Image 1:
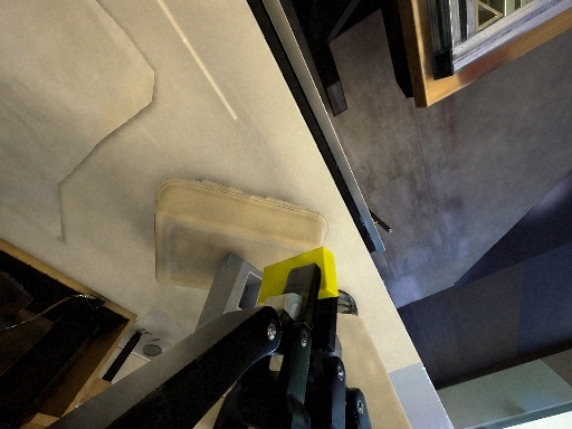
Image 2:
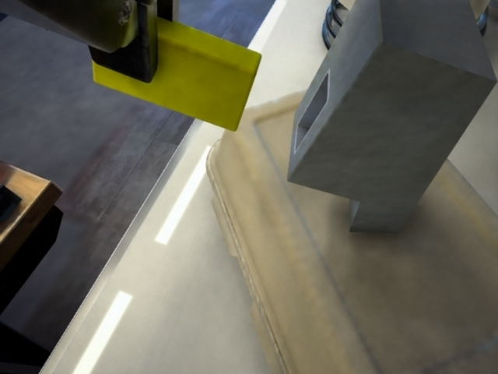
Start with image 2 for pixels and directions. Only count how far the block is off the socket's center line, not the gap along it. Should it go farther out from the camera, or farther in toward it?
Farther out from the camera, 4 mm.
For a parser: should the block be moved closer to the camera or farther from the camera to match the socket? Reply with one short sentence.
It should be moved farther from the camera.
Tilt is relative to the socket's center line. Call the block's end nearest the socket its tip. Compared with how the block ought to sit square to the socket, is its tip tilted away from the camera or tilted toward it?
Toward it
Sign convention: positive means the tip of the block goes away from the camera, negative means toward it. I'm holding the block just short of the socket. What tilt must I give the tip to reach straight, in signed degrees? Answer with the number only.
3
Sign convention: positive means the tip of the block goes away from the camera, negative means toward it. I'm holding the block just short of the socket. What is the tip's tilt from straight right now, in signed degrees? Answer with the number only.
-3
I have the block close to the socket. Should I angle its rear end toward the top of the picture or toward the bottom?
Bottom
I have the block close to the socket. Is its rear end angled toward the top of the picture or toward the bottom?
Top
